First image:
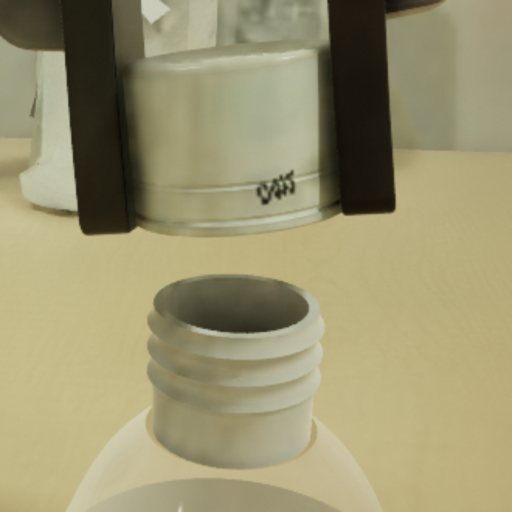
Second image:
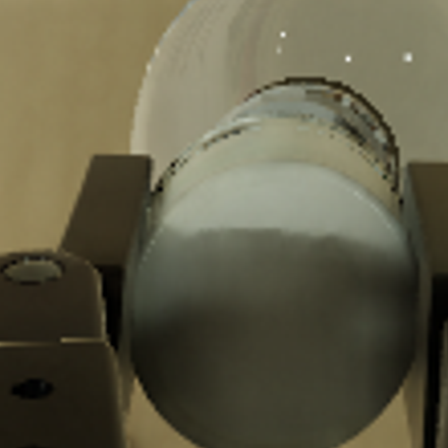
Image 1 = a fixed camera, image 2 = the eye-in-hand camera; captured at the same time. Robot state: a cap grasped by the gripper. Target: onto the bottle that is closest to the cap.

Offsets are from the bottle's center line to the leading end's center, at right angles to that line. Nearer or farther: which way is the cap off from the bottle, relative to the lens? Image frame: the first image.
Farther
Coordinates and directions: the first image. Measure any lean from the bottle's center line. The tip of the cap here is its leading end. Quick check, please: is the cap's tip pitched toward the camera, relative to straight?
Yes
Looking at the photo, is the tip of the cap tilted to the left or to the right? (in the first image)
To the right.
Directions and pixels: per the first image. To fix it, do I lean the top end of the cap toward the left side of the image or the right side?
Right side
